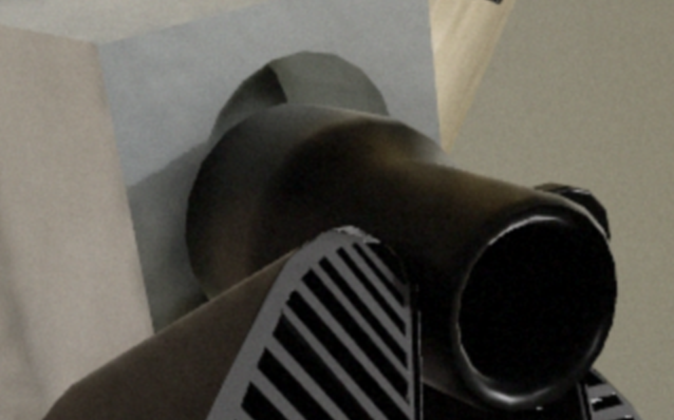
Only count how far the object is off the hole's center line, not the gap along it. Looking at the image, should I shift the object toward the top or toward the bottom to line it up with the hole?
Shift it toward the top of the image.
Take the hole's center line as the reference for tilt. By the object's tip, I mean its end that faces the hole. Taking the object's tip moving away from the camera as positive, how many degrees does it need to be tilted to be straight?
-7°
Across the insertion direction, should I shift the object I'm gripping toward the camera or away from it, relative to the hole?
I should shift it away from the camera.
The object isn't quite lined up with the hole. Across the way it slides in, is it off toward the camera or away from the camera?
toward
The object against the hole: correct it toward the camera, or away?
away
